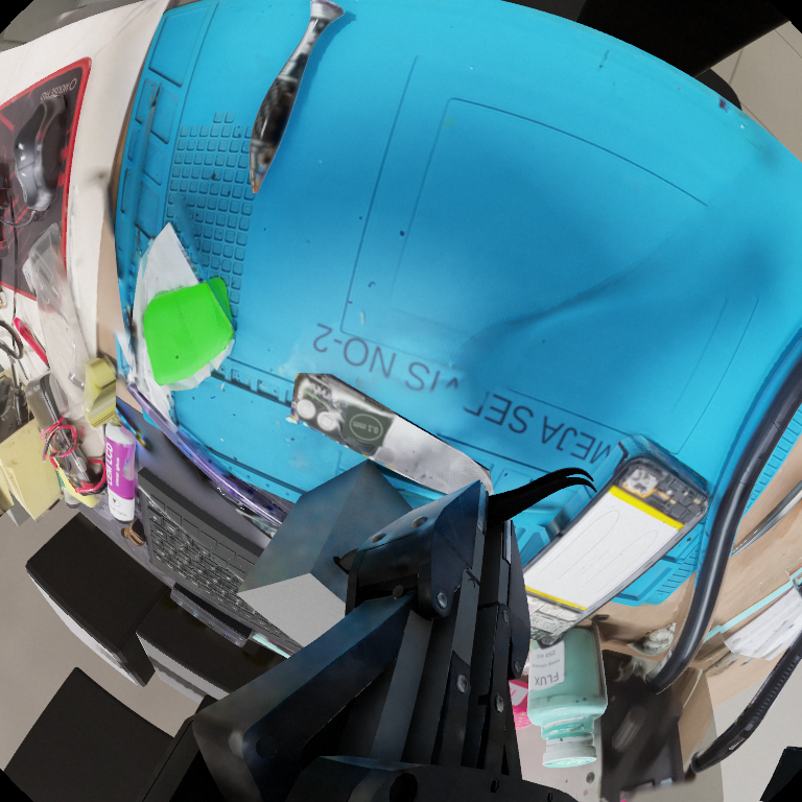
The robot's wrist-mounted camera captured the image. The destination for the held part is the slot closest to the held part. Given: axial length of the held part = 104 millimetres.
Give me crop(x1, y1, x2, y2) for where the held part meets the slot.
crop(280, 510, 390, 620)
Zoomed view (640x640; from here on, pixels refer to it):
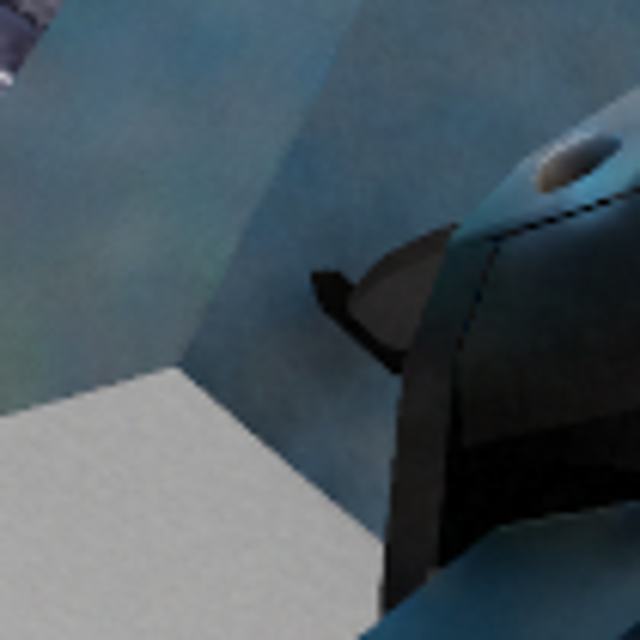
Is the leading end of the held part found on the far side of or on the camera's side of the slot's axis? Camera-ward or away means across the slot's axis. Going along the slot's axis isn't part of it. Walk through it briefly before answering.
Leading end at (372,319), slot at (367,324)
Gap along the axis ≈ 2.3 mm
Pushed straight in, it lands at (351,326)
Its miss has a component of 15.5 px towards the camera
Scale that way ≈ 9.35 px/mm
Offset = 15.5 / 9.35 = 1.7 mm
Answer: Camera's side
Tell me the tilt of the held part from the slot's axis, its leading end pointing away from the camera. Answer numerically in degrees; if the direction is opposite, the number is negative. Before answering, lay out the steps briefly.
Leading end at (372,319)
10 mm back along its center line: (470,289)
If it were straight, that would be at (469,287)
The difference has a component of 0.4 px towards the camera
At about 9.34 px/mm, that's 0.4 / 9.34 = 0.0 mm
Its tail end leans asin(0.0 / 10) = 0° that way
Answer: 0
